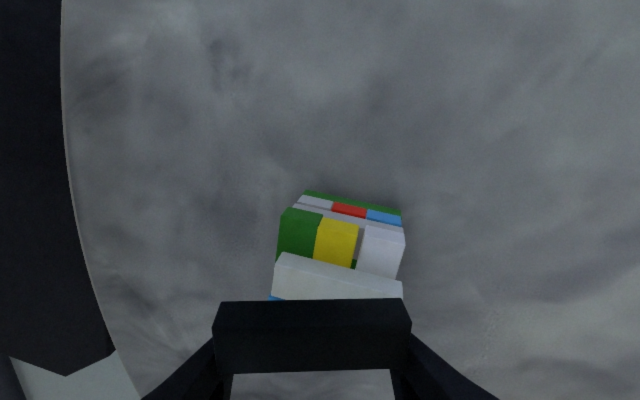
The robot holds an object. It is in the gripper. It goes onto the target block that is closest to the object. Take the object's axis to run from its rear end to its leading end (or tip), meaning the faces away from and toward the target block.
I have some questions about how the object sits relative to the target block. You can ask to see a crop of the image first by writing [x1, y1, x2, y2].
[170, 140, 430, 400]
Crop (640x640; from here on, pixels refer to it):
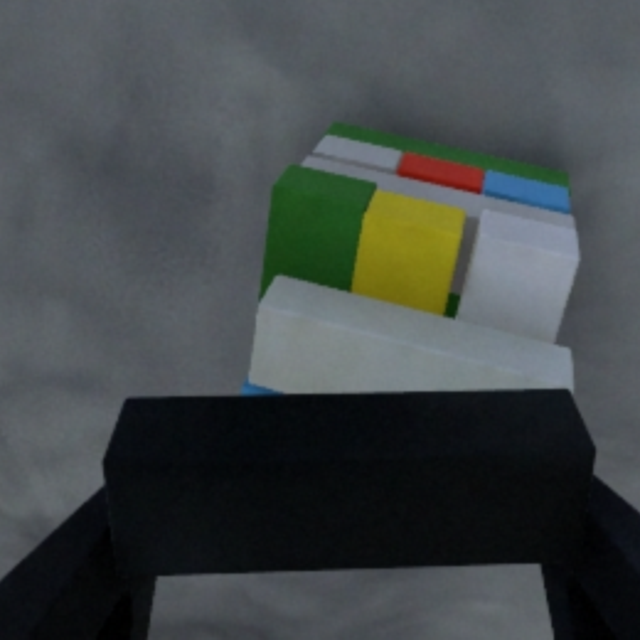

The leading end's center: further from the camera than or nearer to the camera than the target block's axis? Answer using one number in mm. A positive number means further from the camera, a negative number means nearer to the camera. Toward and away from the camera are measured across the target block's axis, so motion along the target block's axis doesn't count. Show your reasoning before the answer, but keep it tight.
Leading end at [350, 446], target block at [404, 264]
Gap along the axis ≈ 40.1 mm
Pushed straight on, it lands at [401, 276]
Its miss has a component of 12.1 px further from the camera
Scale that way ≈ 5.23 px/mm
Offset = 12.1 / 5.23 = 2.3 mm
Answer: +2.3

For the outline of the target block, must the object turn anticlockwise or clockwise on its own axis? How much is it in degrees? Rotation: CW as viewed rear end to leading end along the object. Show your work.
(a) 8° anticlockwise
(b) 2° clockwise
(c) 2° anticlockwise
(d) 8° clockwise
Across its leading end, its midline runs from [131, 452] to [562, 441]
Matched to the target block, that would run from [130, 427] to [557, 465]
So it's rolled about 8° anticlockwise
Answer: d

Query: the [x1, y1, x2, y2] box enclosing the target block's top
[348, 210, 464, 317]

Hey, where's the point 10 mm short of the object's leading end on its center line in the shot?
[352, 514]

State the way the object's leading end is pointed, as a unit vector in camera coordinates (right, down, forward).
[-0.05, -0.36, 0.93]

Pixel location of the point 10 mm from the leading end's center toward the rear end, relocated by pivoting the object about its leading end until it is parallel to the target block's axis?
[330, 512]

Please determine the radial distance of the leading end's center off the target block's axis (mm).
2.3 mm
